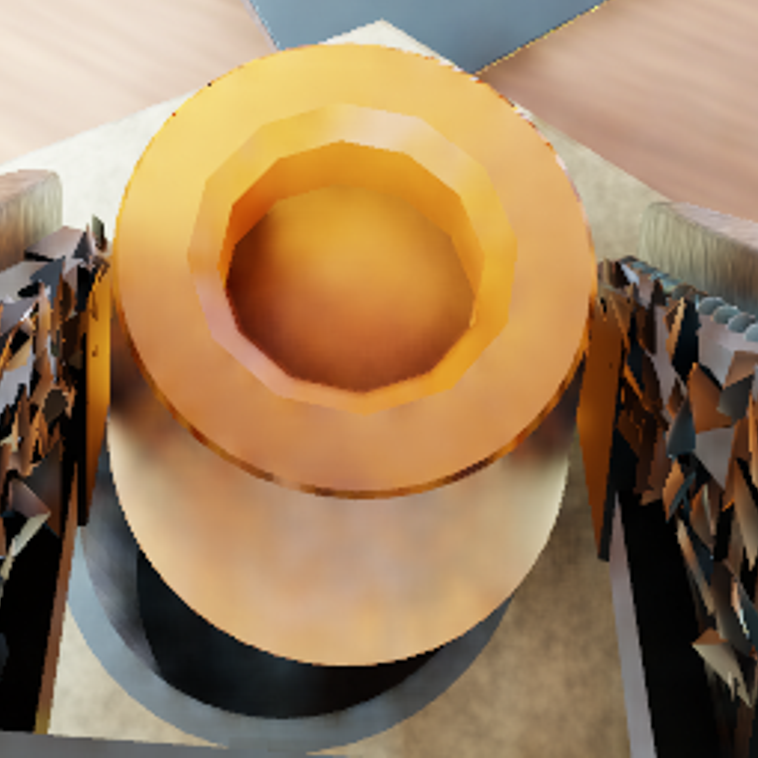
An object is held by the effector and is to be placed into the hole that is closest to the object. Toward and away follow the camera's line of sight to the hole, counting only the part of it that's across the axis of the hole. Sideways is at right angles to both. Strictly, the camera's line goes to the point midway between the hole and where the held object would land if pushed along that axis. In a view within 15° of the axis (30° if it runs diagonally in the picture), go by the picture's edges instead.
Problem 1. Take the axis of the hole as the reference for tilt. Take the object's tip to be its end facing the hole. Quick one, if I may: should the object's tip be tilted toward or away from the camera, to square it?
Toward
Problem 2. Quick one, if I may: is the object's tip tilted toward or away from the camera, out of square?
Away
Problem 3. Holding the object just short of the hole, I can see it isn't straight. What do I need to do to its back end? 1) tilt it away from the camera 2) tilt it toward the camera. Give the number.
1
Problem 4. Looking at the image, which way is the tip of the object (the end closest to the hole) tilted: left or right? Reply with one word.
left
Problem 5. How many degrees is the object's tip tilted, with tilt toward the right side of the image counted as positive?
-8.3°
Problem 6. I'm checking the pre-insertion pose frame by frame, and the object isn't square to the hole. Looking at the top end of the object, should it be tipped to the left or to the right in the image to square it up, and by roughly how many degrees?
To the left, about 8.3°
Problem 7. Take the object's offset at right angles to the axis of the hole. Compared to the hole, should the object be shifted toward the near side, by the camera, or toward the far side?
Toward the far side, 3 mm.
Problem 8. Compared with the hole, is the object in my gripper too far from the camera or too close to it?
It's too close to the camera.
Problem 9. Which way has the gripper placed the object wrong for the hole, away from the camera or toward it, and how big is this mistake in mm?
Toward the camera, 3 mm.
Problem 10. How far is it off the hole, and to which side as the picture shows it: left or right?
5 mm to the right
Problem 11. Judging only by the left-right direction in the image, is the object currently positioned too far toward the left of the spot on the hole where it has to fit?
No
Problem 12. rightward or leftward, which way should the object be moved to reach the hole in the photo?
leftward
